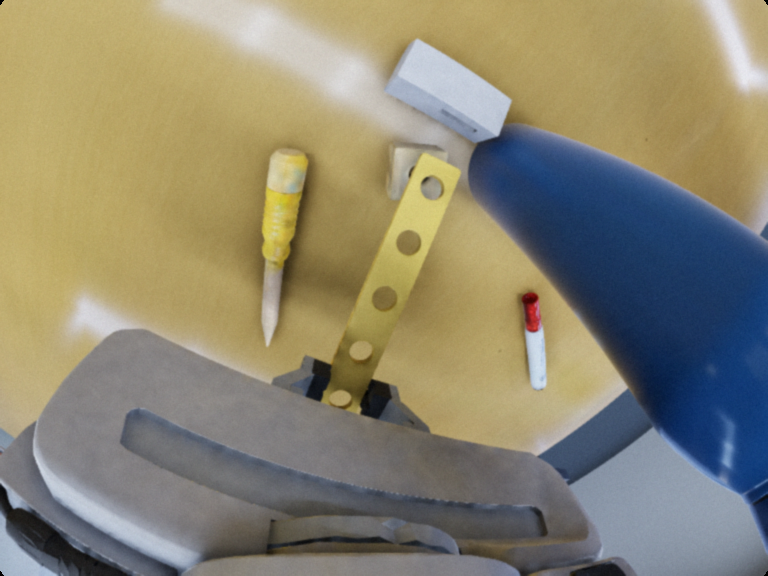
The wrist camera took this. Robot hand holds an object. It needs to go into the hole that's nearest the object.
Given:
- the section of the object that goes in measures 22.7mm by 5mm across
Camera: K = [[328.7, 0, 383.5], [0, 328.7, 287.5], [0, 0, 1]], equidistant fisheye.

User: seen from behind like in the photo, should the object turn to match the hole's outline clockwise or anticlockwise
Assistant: clockwise

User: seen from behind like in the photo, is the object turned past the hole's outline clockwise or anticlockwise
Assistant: anticlockwise

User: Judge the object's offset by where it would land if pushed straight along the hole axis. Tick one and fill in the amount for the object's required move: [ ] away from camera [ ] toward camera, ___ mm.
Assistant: Away from camera, 6.3 mm

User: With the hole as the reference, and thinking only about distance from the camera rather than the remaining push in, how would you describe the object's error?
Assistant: Closer to the camera than the target
